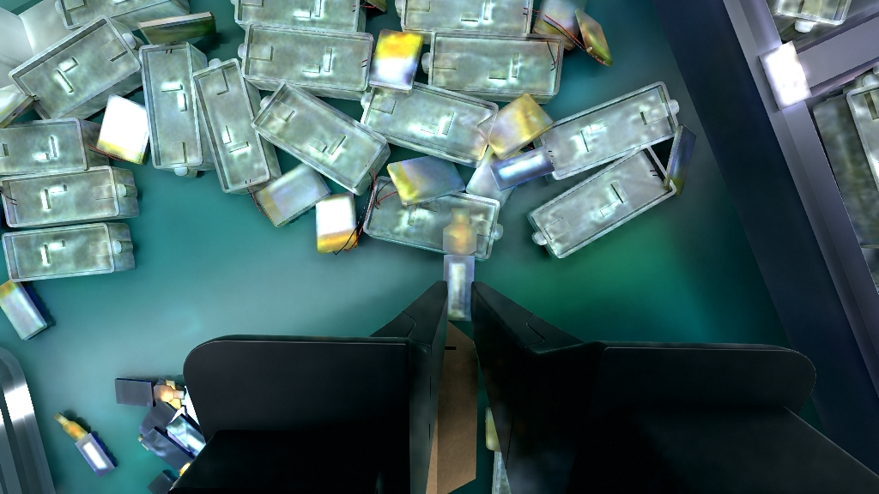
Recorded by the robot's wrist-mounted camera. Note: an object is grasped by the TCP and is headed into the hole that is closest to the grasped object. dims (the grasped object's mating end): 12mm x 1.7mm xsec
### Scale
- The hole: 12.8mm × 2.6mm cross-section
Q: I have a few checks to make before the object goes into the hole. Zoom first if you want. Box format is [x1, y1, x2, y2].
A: [360, 210, 560, 410]
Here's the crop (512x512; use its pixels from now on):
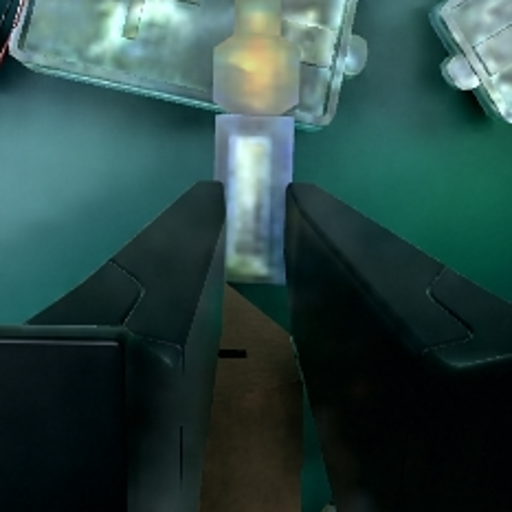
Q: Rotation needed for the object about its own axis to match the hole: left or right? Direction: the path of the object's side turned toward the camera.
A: Right
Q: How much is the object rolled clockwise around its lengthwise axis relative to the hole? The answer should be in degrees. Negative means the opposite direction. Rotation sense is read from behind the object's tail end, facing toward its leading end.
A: 6
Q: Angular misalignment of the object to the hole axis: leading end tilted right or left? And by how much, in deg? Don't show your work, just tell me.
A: 0°
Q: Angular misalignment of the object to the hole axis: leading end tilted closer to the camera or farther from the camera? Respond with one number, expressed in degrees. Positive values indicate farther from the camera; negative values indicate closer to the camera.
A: -2
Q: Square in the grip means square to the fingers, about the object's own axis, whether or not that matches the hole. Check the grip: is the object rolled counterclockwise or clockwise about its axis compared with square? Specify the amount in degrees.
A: 7° clockwise
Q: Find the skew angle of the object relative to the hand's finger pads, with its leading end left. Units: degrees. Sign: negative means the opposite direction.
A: 0
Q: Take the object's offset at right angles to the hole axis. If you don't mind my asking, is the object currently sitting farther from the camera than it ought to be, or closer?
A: farther
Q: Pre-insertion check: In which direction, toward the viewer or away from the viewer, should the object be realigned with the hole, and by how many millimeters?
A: Toward the viewer, 5 mm
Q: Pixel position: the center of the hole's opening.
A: (203, 353)
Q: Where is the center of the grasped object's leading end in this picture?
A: (250, 282)
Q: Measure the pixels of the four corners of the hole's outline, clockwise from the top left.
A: (160, 348), (246, 350), (247, 357), (159, 356)
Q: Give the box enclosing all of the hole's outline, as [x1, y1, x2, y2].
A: [159, 348, 247, 357]
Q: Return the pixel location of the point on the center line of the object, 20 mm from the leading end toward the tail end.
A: (253, 152)
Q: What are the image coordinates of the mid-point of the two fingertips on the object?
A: (248, 215)
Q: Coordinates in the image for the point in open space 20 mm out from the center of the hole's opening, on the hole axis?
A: (205, 219)
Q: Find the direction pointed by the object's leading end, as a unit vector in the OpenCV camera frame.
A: [-0.02, 1.00, 0.02]
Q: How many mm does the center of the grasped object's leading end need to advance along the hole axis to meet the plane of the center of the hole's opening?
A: 9 mm
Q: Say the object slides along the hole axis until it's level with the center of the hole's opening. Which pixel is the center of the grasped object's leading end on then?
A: (249, 339)
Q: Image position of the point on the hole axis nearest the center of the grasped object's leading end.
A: (204, 293)
